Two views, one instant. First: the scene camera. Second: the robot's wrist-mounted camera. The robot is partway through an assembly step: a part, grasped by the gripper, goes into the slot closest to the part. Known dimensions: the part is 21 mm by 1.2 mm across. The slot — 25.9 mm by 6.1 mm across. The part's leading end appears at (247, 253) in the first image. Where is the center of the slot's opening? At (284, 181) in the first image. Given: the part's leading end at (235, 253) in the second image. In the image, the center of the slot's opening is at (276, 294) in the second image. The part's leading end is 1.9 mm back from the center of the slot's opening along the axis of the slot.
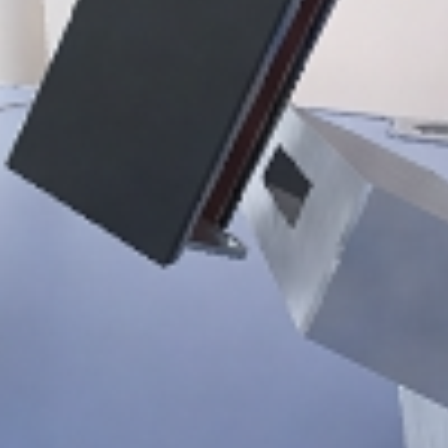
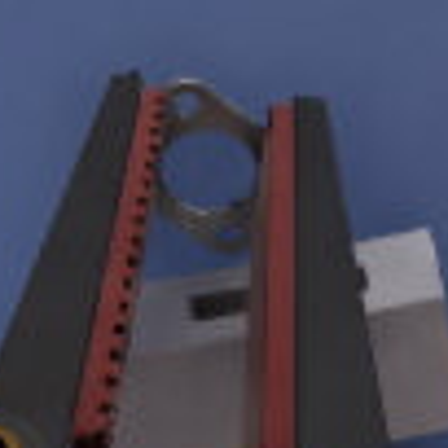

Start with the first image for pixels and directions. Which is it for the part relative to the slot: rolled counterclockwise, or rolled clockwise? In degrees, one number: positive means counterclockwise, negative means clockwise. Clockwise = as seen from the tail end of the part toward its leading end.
-2
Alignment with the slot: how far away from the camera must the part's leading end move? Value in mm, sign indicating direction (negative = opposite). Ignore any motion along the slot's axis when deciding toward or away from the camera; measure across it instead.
3.8
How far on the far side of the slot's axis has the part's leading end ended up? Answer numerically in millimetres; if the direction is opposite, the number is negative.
-3.8
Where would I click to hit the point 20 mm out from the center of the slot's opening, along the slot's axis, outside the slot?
(147, 115)
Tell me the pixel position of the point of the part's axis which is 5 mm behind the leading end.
(211, 236)
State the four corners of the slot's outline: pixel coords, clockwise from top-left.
(278, 141), (312, 184), (291, 231), (260, 179)
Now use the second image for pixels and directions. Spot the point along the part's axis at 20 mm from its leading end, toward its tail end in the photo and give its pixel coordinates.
(199, 141)
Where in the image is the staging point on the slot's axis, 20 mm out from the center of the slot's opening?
(244, 180)
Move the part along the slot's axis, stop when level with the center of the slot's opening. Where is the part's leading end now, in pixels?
(238, 263)
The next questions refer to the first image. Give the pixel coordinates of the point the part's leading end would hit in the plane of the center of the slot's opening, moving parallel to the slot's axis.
(260, 259)
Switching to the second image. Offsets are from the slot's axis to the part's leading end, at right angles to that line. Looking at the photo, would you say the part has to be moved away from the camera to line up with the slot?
No
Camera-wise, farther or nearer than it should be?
Farther
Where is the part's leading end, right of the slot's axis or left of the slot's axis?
left
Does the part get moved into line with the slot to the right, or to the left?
right
